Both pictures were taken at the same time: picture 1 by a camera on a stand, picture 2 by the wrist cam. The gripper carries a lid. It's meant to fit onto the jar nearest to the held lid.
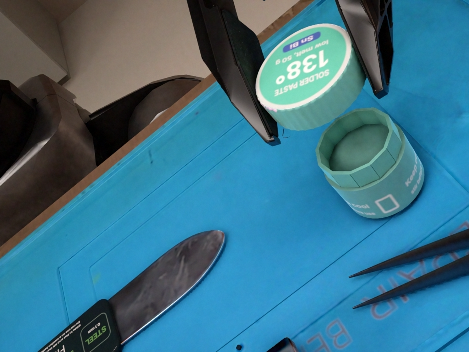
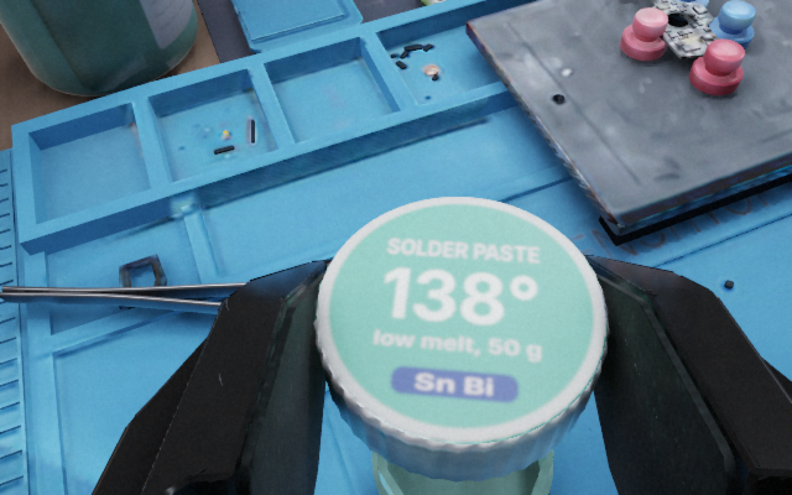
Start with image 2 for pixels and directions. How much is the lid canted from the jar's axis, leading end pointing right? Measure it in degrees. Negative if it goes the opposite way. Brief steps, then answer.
Leading end at [456, 349]
10 mm back along its center line: [459, 312]
If it were straight, that would be at [459, 314]
The difference has a component of 0.2 px left
At about 7.69 px/mm, that's 0.2 / 7.69 = 0.0 mm
Its rear end leans asin(0.0 / 10) = 0° that way
So: 0
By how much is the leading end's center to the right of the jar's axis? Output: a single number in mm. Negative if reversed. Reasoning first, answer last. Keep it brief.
Leading end at [456, 349], jar at [463, 439]
Gap along the axis ≈ 32.5 mm
Pushed straight on, it lands at [451, 429]
Its miss has a component of 12.5 px left
Scale that way ≈ 5.53 px/mm
Offset = 12.5 / 5.53 = 2.3 mm
So: -2.3
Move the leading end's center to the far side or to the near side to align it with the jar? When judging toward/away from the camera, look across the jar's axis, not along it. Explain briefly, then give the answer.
Image 2: leading end at [456, 349], jar at [463, 439]
Image 1: leading end at [318, 87], jar at [352, 140]
Let g be the gap along the axis, d the offset away from image 2's camera, and s the offset to the right in image 2
s ≈ -2.3 mm
In image 2 it looks 12.2 mm out along the axis: 0.33 g + 0.94 d + 0.03 s = 12.2
In image 1 it looks 22.3 mm out along the axis: 0.74 g - 0.61 d + 0.3 s = 22.3
Solving: g = 32.4 mm, d = 1.7 mm
So: Near side
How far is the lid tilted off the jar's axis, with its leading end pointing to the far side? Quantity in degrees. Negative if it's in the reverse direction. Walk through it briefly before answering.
Leading end at [456, 349]
10 mm back along its center line: [459, 312]
If it were straight, that would be at [459, 314]
The difference has a component of 2.5 px to the far side
At about 6.67 px/mm, that's 2.5 / 6.67 = 0.4 mm
Its rear end leans asin(0.4 / 10) = 2° that way, so its leading end points to the near side
So: -2
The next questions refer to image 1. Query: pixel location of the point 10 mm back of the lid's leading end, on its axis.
[304, 69]
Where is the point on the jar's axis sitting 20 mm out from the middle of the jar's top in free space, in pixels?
[328, 107]
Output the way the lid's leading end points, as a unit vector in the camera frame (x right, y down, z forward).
[0.54, 0.53, 0.65]
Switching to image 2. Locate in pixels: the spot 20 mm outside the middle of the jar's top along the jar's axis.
[468, 395]
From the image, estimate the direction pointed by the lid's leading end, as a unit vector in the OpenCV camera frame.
[0.04, 0.61, 0.79]
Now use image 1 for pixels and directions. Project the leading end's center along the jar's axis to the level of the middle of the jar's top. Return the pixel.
[358, 141]
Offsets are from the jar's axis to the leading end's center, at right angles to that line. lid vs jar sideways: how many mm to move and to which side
1.3 mm, left
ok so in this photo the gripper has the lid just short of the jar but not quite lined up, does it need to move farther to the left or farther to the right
farther to the left
